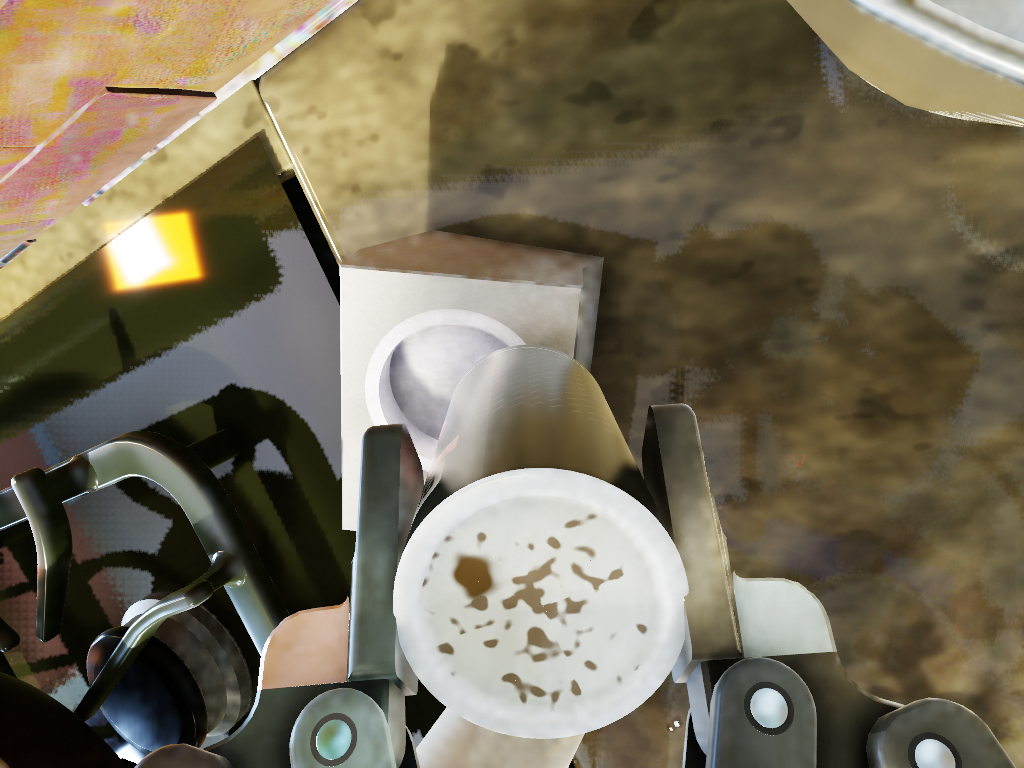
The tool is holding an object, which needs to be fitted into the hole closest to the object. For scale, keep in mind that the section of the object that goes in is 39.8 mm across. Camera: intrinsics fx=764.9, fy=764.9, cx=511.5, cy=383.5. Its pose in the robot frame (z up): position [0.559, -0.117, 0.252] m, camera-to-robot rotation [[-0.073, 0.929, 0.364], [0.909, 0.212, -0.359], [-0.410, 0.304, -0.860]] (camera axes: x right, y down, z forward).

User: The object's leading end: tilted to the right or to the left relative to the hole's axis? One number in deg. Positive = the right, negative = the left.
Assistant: -1.5
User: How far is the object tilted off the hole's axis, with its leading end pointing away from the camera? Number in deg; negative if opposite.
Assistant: 8.6
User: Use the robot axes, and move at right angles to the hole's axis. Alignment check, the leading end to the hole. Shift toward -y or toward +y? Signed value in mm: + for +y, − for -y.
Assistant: -18
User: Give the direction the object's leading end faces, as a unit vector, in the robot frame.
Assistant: [0.14, -0.39, -0.91]
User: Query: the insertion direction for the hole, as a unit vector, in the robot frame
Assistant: [0.00, -0.34, -0.94]
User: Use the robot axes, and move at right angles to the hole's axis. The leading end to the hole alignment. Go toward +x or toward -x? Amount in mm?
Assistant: 1 mm -x
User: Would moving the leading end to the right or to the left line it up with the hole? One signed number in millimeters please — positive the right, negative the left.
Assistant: -20
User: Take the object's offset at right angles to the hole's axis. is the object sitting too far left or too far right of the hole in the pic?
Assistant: too far right
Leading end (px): (528, 421)
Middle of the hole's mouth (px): (455, 396)
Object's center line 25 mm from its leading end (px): (529, 453)
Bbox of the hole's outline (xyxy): [378, 323, 532, 465]
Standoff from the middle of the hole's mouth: 9 mm
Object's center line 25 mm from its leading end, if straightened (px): (522, 468)
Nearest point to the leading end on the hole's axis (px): (450, 410)
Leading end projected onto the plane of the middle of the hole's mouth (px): (530, 407)
